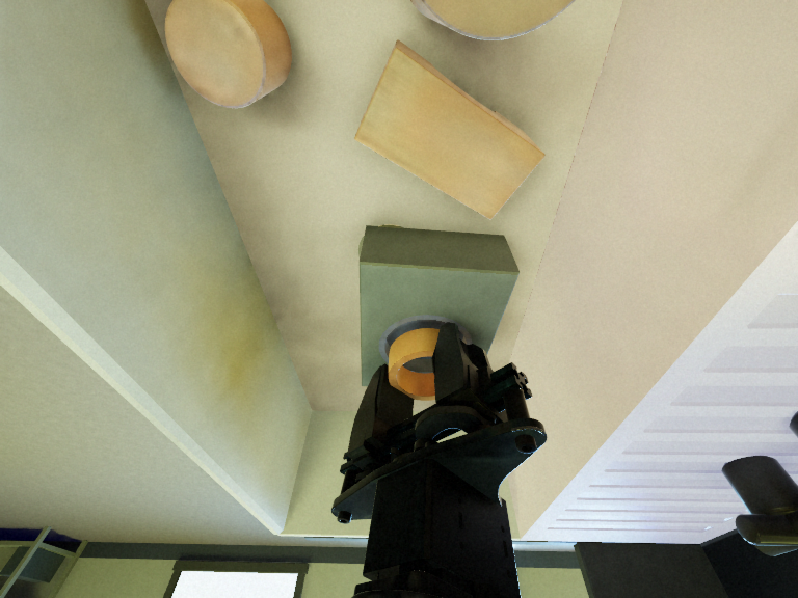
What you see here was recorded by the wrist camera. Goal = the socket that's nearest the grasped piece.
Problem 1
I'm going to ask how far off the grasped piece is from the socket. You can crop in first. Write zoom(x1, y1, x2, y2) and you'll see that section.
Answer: zoom(320, 290, 500, 470)
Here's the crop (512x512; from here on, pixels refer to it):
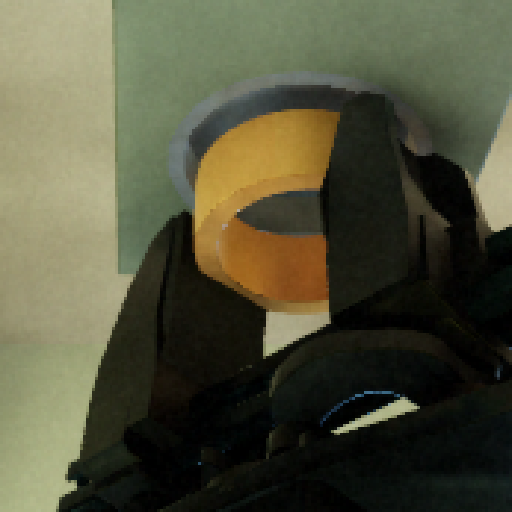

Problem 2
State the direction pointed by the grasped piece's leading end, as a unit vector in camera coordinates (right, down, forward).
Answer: [0.01, -0.63, 0.78]

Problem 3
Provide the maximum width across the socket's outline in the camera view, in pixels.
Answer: 233 px

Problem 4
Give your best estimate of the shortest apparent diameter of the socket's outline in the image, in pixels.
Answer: 149 px

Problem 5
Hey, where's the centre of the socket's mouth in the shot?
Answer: (299, 165)

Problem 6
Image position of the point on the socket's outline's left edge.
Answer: (184, 169)

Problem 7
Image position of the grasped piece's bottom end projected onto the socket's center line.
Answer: (299, 175)

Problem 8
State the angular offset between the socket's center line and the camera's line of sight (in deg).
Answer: 50 deg

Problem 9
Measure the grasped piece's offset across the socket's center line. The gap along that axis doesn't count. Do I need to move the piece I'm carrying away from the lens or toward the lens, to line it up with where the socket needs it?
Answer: I need to move it toward the lens.

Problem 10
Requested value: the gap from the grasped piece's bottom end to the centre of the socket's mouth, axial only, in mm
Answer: 2.6 mm

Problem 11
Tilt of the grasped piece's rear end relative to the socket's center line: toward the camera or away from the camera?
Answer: Toward

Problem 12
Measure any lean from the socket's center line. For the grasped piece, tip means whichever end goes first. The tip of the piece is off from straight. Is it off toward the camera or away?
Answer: away

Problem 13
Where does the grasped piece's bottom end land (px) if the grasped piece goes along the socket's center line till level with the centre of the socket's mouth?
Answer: (301, 173)

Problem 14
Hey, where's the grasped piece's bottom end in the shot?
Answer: (301, 184)
